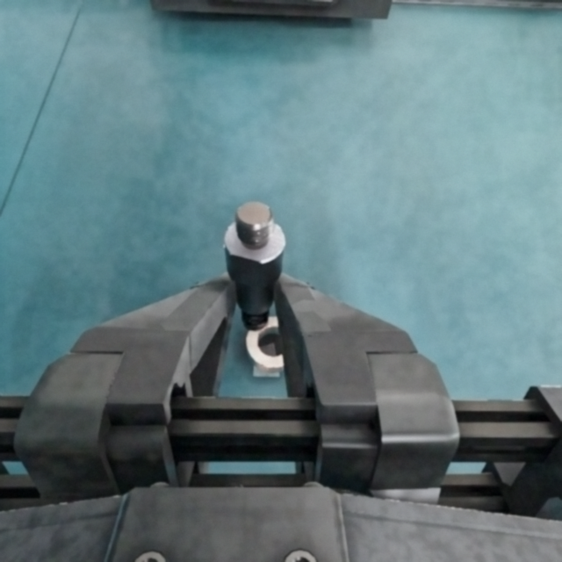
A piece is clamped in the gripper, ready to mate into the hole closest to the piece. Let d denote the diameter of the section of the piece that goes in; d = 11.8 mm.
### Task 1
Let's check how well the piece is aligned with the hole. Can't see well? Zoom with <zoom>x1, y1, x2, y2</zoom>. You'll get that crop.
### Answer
<zoom>170, 260, 310, 400</zoom>
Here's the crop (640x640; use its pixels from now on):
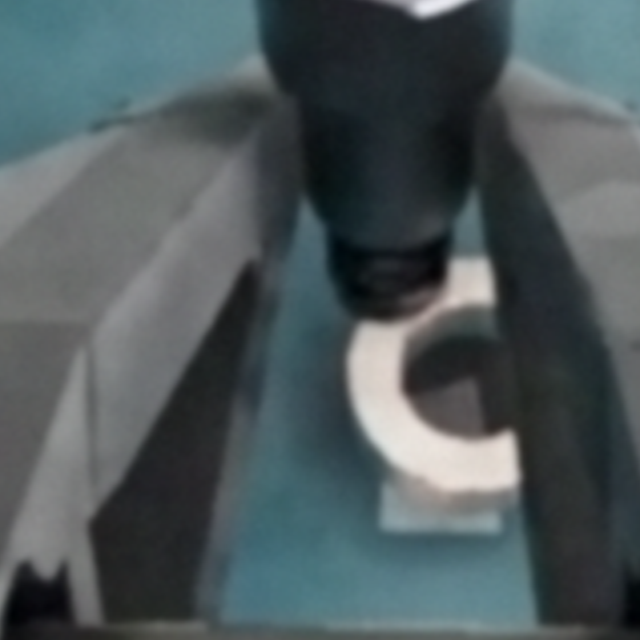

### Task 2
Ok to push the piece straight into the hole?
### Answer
No. Tilt the piece's tail end 6° to the near side, pivoting on its lower end. Shift the piece 8.2 mm right and 2.8 mm to the near side. Then guide it straight in.

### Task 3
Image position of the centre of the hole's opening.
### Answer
(471, 370)

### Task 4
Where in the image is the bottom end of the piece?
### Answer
(390, 280)

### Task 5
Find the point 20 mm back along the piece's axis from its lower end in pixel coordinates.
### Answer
(389, 169)

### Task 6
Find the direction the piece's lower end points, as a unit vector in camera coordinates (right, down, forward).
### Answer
[-0.05, 0.57, 0.82]

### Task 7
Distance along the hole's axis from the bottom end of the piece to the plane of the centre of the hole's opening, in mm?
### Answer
16.6 mm

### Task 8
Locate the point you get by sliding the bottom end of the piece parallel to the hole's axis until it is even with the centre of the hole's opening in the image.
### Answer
(392, 342)

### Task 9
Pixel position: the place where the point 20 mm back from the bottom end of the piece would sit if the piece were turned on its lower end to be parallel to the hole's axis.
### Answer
(389, 190)
